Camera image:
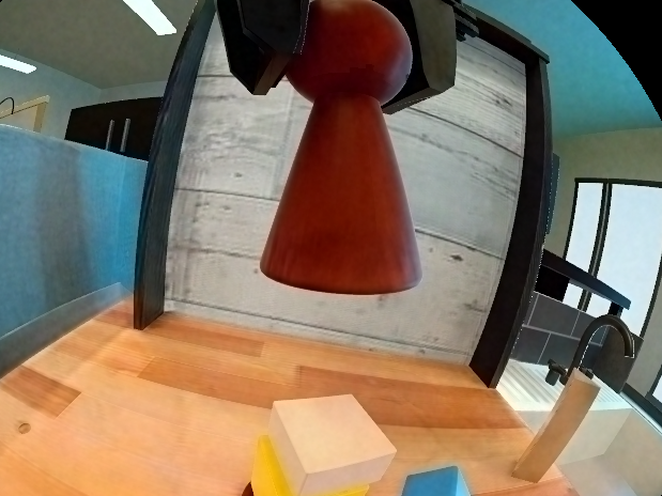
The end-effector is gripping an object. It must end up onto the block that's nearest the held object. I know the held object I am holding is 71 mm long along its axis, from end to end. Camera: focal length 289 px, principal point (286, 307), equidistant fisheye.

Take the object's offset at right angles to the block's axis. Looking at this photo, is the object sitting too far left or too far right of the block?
It's sitting too far left.

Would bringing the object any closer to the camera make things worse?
No

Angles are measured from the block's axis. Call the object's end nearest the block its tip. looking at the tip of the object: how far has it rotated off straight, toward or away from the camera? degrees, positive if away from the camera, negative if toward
+4°

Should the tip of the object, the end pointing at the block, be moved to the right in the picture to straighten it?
No
